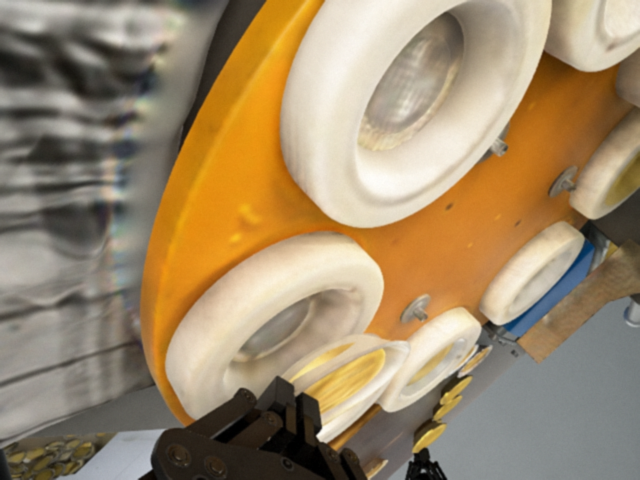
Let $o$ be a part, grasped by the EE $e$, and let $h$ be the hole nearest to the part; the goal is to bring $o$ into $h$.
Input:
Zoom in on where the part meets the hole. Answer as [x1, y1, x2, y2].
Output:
[190, 210, 430, 450]
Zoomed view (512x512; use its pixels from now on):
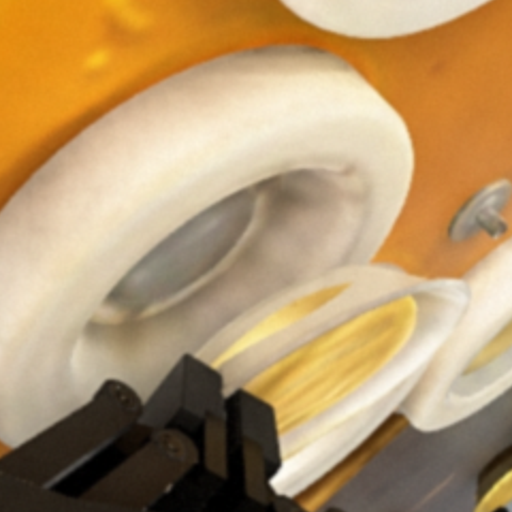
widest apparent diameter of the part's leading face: 241 px
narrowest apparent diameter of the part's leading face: 71 px
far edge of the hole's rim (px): (259, 339)
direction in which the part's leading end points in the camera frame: [-0.49, -0.73, 0.48]
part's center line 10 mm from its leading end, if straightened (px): (307, 371)
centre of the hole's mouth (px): (223, 292)
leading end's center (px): (279, 333)

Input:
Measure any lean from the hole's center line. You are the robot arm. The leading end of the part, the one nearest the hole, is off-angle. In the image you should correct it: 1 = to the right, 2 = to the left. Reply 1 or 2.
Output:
2

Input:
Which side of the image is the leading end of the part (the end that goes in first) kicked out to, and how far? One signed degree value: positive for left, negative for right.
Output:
-6°
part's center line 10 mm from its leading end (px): (303, 375)
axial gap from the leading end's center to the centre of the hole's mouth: 0.0126 m
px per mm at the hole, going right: 4.9

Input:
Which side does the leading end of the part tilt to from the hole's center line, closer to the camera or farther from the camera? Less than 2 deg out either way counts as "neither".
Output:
closer

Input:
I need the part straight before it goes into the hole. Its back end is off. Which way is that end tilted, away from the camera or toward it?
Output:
Away from the camera.

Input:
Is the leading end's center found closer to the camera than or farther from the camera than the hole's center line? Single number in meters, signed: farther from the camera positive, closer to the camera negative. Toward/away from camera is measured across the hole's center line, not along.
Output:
0.0051

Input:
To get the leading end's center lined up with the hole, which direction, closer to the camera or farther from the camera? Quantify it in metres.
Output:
0.0051 m closer
